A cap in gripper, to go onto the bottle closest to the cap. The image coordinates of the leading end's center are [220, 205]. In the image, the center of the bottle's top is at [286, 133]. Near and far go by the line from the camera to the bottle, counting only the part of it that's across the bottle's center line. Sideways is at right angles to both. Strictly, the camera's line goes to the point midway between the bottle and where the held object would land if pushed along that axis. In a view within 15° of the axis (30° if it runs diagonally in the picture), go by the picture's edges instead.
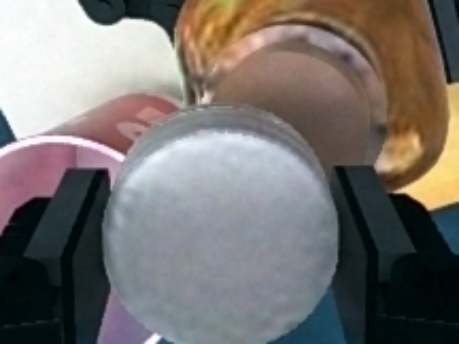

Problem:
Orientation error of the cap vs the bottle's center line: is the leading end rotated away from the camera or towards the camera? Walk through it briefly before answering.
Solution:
Leading end at [220, 205]
10 mm back along its center line: [220, 228]
If it were straight, that would be at [208, 228]
The difference has a component of 5.5 px towards the camera
At about 5.4 px/mm, that's 5.5 / 5.4 = 1.0 mm
Its rear end leans asin(1.0 / 10) = 6° that way, so its leading end points away from the camera
So: away
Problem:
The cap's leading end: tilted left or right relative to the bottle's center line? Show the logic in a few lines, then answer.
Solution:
Leading end at [220, 205]
10 mm back along its center line: [220, 228]
If it were straight, that would be at [208, 228]
The difference has a component of 11.3 px right
At about 5.97 px/mm, that's 11.3 / 5.97 = 1.9 mm
Its rear end leans asin(1.9 / 10) = 11° that way, so its leading end points left
So: left
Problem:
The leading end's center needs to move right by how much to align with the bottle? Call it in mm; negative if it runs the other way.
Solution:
4.5
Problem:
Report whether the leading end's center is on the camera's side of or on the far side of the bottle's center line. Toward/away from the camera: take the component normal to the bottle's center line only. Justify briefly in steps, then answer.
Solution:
Leading end at [220, 205], bottle at [286, 133]
Gap along the axis ≈ 17.8 mm
Pushed straight on, it lands at [240, 171]
Its miss has a component of 54.7 px away from the camera
Scale that way ≈ 4.78 px/mm
Offset = 54.7 / 4.78 = 11.4 mm
So: far side
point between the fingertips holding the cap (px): [220, 234]
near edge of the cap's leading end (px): [267, 110]
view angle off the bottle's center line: 20°
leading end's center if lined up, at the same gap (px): [271, 164]
